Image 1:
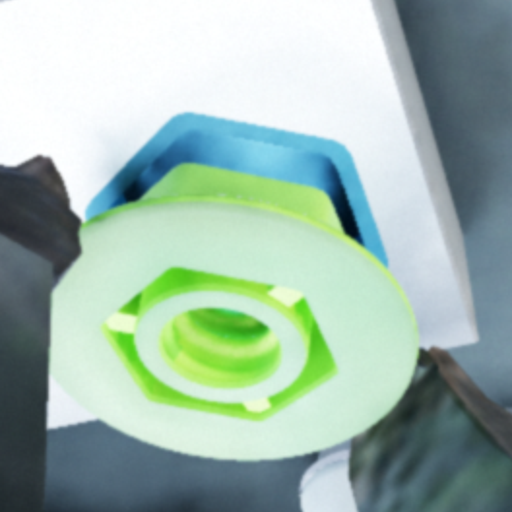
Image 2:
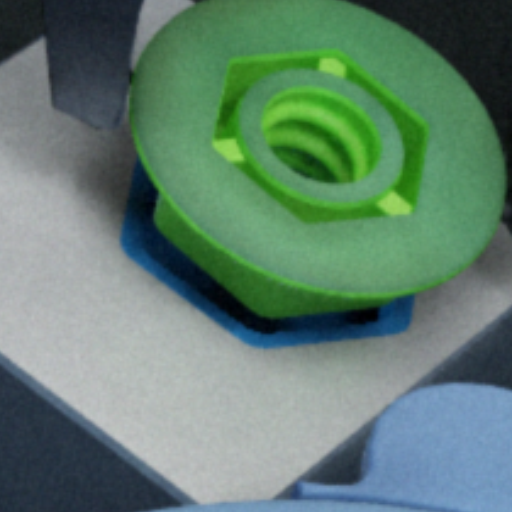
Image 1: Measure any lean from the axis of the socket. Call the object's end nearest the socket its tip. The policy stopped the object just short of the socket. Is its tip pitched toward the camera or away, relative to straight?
Its tip is pitched toward the camera.

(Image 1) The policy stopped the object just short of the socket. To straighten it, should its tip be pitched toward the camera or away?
Its tip should be pitched away from the camera.
